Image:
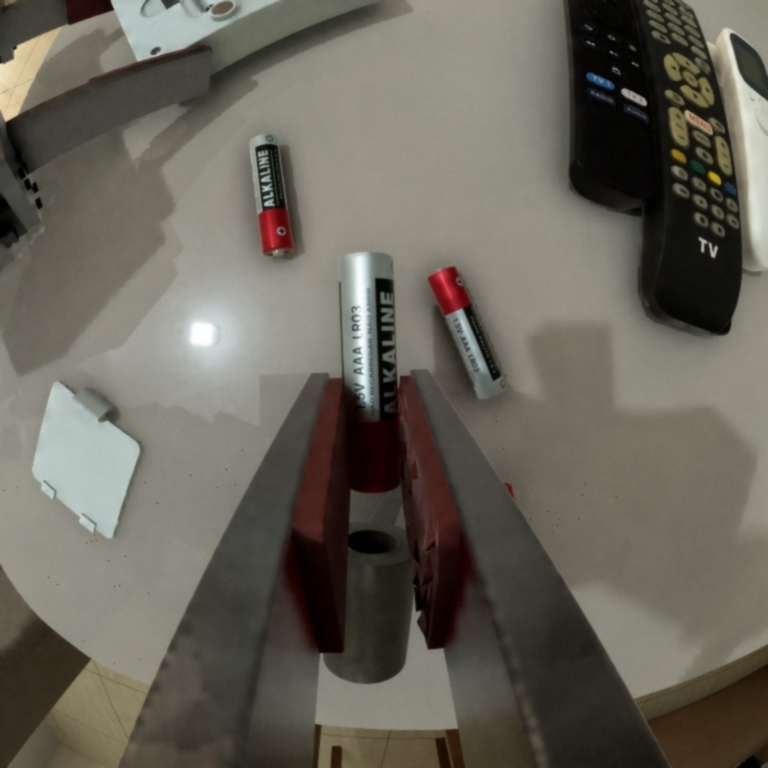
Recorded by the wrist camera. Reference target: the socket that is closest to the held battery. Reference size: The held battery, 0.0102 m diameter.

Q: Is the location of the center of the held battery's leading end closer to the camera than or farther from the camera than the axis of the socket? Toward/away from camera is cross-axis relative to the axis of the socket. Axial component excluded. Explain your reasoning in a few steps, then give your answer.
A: Leading end at (374, 490), socket at (370, 541)
Gap along the axis ≈ 12.8 mm
Pushed straight in, it lands at (370, 547)
Its miss has a component of 6.3 px closer to the camera
Scale that way ≈ 2.23 px/mm
Offset = 6.3 / 2.23 = 2.8 mm
Answer: Closer

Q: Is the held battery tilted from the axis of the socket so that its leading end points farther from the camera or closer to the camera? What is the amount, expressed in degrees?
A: Farther, 1°

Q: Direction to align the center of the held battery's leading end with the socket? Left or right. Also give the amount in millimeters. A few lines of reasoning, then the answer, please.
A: Leading end at (374, 490), socket at (370, 541)
Gap along the axis ≈ 12.8 mm
Pushed straight in, it lands at (370, 547)
Its miss has a component of 0.5 px right
Scale that way ≈ 4.83 px/mm
Offset = 0.5 / 4.83 = 0.1 mm
Answer: Left, 0.1 mm

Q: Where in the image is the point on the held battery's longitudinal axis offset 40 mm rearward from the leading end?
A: (366, 279)

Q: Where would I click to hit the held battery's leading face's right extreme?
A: (400, 489)

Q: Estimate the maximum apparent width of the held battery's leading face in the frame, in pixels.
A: 52 px

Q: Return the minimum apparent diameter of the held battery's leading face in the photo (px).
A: 18 px

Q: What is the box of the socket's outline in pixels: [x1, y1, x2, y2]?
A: [344, 530, 396, 554]

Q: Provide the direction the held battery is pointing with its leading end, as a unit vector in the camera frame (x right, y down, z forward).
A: [0.04, 0.99, 0.10]

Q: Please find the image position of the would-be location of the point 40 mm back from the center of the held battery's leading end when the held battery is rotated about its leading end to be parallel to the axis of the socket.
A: (387, 279)
